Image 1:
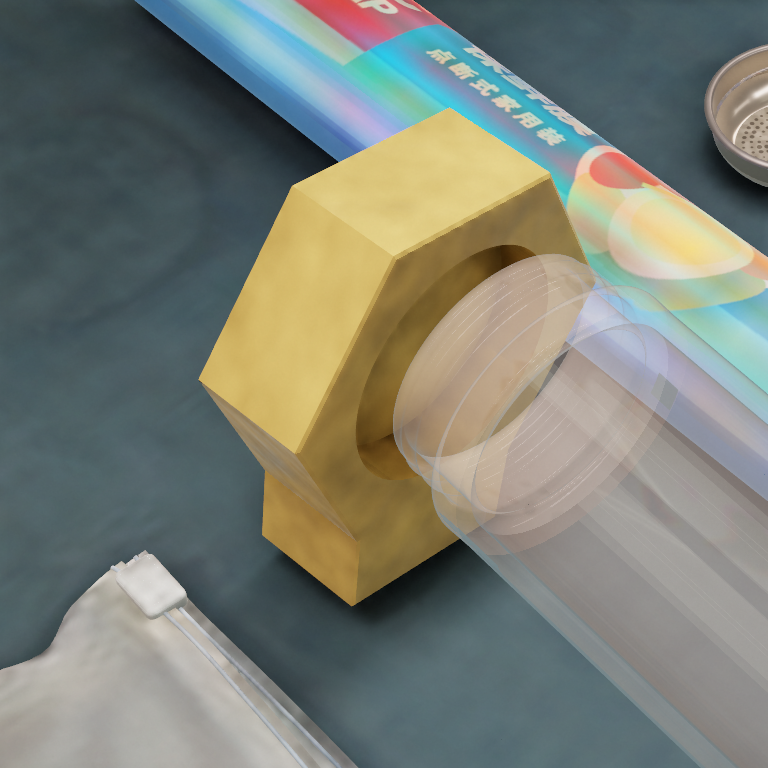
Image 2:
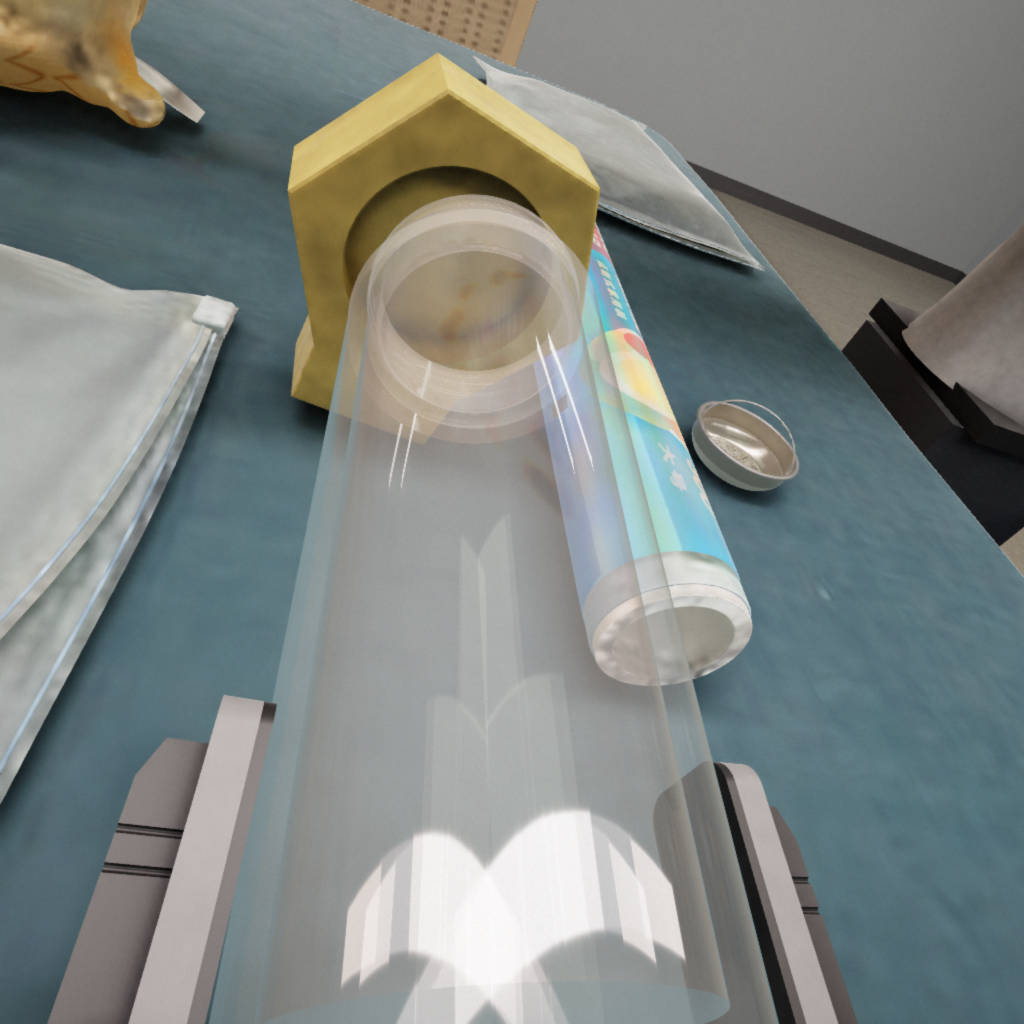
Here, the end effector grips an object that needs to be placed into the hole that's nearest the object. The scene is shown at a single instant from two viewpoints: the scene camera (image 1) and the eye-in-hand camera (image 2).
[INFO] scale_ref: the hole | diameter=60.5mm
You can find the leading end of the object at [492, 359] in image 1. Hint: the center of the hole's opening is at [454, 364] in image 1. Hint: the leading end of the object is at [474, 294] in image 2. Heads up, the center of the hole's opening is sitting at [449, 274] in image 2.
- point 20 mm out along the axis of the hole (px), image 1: [519, 410]
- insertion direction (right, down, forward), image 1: [-0.70, -0.51, 0.50]
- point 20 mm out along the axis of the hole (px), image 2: [456, 311]
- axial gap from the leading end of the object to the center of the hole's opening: 4 mm
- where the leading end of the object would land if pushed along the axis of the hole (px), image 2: [472, 286]
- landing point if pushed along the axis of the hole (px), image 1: [478, 350]
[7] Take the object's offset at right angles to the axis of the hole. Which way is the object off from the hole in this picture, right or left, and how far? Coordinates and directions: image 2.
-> Right, 6 mm
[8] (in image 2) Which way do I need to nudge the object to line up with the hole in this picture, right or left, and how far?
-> Left, 6 mm
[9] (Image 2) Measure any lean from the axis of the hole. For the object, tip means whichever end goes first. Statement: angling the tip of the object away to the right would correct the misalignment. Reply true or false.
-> false
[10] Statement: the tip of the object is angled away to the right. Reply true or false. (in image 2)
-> true
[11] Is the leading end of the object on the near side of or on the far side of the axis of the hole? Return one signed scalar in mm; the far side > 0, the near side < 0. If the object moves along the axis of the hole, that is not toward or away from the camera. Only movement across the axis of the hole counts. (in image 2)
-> 5
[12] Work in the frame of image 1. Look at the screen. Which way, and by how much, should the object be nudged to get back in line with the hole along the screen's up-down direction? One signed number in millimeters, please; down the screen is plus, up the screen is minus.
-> +6 mm
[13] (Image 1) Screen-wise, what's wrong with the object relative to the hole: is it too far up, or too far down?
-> It's too far up on the screen.
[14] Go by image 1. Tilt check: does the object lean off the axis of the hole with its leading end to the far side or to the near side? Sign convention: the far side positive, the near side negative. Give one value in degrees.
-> 1
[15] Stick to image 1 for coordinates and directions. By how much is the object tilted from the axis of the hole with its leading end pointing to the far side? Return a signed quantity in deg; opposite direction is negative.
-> 1
